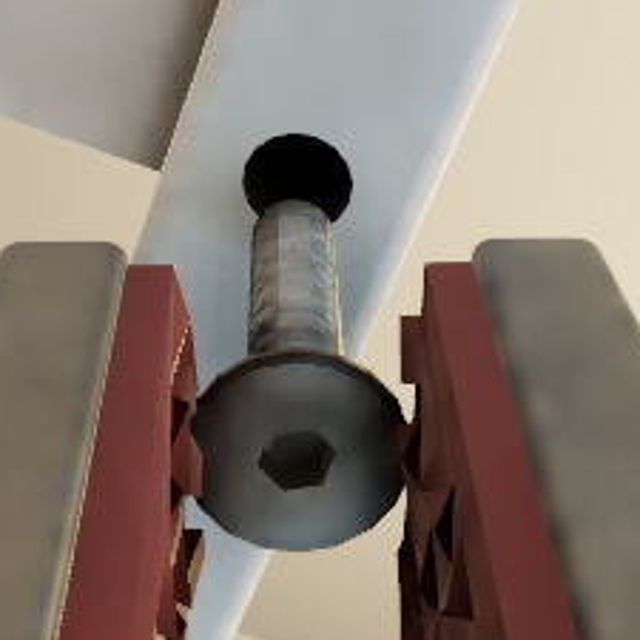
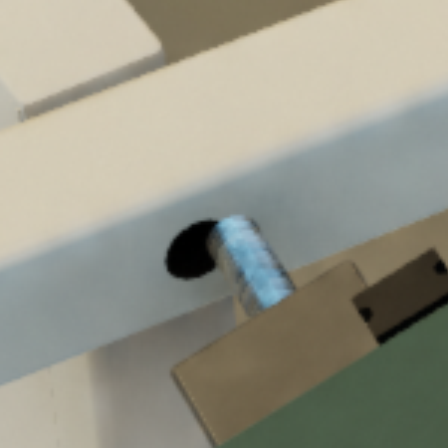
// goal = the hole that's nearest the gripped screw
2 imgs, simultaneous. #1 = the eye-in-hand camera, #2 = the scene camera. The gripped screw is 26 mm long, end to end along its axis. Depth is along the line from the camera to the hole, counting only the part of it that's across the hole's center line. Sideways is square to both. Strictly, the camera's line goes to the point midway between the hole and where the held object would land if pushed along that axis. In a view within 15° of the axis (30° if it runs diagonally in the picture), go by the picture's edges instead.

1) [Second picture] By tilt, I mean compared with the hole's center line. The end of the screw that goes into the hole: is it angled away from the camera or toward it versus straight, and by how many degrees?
Away from the camera, 8°
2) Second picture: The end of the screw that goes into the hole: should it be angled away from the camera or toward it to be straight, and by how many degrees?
Toward the camera, 8°
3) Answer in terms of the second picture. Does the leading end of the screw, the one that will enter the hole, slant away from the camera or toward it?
away
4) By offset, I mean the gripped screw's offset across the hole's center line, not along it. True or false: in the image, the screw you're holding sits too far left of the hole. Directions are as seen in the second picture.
False
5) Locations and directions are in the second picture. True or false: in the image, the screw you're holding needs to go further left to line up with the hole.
True
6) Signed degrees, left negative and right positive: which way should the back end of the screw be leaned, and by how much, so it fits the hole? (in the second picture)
+5°
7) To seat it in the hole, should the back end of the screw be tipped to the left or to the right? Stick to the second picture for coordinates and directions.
right
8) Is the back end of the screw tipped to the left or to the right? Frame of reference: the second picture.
left
